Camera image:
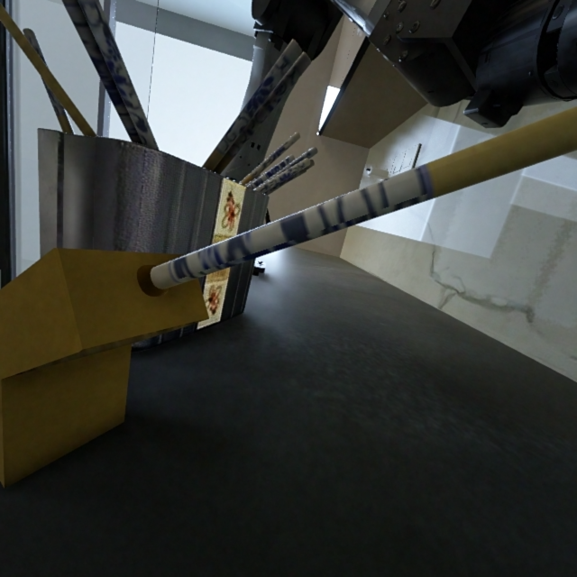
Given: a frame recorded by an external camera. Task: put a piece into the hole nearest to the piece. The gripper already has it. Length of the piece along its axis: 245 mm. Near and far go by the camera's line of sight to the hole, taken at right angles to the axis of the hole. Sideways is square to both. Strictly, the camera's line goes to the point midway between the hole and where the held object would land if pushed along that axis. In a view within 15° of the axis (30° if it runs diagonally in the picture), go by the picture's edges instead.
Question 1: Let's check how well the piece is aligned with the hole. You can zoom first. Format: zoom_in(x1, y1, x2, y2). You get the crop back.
zoom_in(100, 190, 250, 340)
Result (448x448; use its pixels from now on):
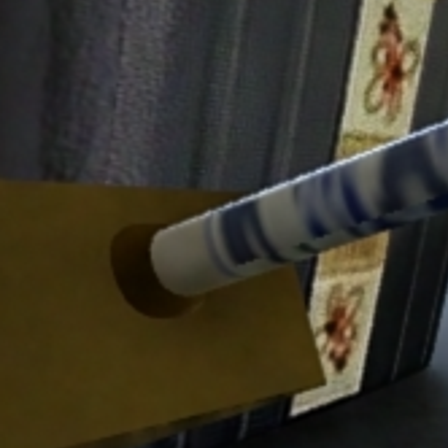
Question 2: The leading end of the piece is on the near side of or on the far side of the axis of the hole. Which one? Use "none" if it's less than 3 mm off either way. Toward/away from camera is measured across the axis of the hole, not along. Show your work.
Leading end at (176, 264), hole at (160, 270)
Gap along the axis ≈ 2.6 mm
Pushed straight in, it lands at (159, 272)
Its miss has a component of 2.3 px to the near side
Scale that way ≈ 8.78 px/mm
Offset = 2.3 / 8.78 = 0.3 mm
=> none
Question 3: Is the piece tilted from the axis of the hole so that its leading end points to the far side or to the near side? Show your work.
If it were straight, the piece would be seen about 40° from end-on
It's seen about 46° from end-on
Its rear end leans 46 - 40 = 6° to the far side, so its leading end points to the near side
=> near side
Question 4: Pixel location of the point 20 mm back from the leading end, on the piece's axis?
(347, 203)
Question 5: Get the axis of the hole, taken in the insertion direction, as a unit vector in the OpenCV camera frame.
[-0.85, 0.28, 0.44]
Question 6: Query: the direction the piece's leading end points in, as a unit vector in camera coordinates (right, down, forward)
[-0.91, 0.25, 0.34]
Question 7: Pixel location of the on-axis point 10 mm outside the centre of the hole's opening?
(229, 237)
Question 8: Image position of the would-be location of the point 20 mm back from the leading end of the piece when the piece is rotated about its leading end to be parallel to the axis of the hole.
(327, 192)
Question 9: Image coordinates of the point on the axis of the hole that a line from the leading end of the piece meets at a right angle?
(178, 261)
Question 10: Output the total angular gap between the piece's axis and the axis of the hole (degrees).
7 degrees
